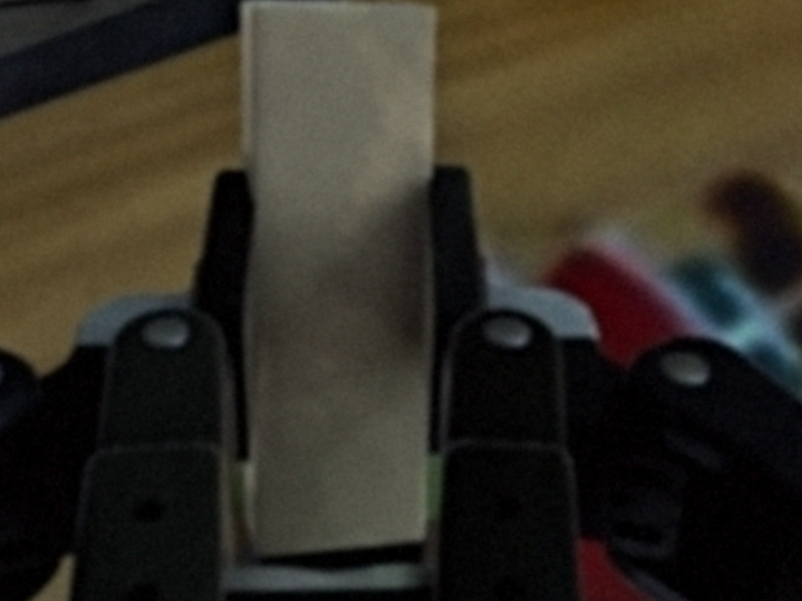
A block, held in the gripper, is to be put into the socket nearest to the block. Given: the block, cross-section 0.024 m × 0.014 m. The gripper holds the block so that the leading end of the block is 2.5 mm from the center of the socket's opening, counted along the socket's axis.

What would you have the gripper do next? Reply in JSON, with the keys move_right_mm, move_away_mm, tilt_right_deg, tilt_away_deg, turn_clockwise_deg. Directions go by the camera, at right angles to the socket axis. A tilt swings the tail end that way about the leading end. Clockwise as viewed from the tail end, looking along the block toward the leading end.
{"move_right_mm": 0.3, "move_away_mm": 0.4, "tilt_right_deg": 0, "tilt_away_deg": 2, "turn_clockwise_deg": 18}

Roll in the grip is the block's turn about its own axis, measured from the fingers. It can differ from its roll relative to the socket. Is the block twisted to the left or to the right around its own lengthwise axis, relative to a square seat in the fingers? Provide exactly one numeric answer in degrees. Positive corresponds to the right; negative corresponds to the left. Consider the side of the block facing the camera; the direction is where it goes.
11
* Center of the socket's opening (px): x=335, y=542
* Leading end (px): x=333, y=527
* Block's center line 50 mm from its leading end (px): x=335, y=186
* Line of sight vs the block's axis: 64 degrees
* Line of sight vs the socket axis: 65 degrees
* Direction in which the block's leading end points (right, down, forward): [-0.02, 0.99, 0.17]
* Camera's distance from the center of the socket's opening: 19.0 cm
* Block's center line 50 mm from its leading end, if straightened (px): x=333, y=185
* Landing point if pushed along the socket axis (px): x=333, y=544
